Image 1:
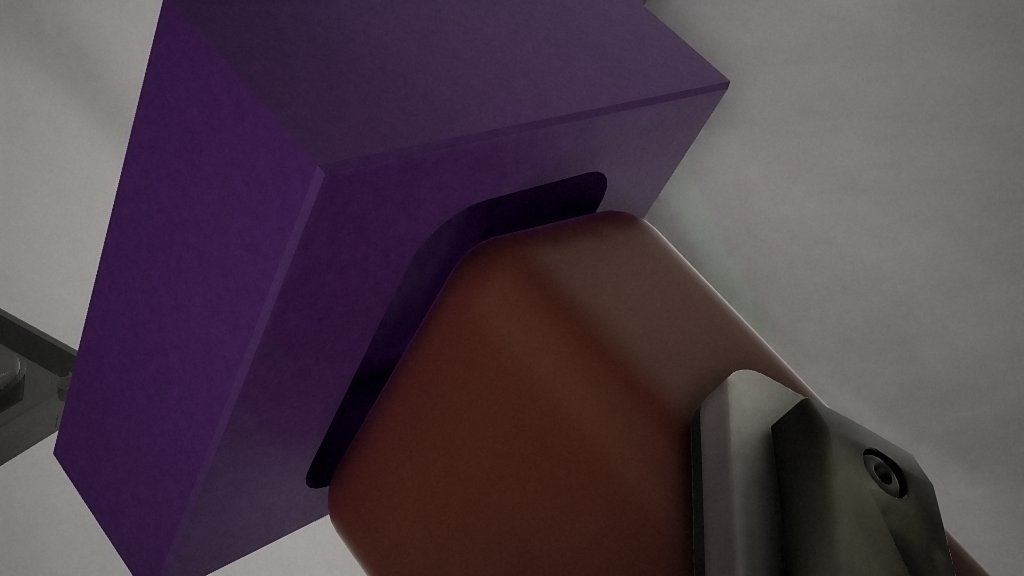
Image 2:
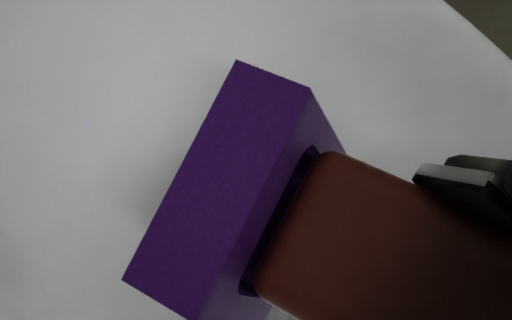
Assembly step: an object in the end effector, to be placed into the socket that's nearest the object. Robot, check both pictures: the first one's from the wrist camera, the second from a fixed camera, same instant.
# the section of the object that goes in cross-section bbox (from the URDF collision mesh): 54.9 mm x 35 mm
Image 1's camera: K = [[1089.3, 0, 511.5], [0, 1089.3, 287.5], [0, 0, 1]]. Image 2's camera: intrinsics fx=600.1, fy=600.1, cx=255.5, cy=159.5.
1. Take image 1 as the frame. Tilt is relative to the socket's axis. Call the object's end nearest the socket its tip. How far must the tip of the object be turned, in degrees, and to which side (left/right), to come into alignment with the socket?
2 degrees, left
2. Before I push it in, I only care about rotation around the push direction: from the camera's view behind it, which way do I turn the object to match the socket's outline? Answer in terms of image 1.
Counterclockwise
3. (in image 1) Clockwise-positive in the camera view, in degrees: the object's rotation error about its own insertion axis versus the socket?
3°
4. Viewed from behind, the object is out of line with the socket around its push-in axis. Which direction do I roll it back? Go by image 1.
Counterclockwise
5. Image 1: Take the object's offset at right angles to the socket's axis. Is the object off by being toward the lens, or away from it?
Toward the lens, 2.3 mm.
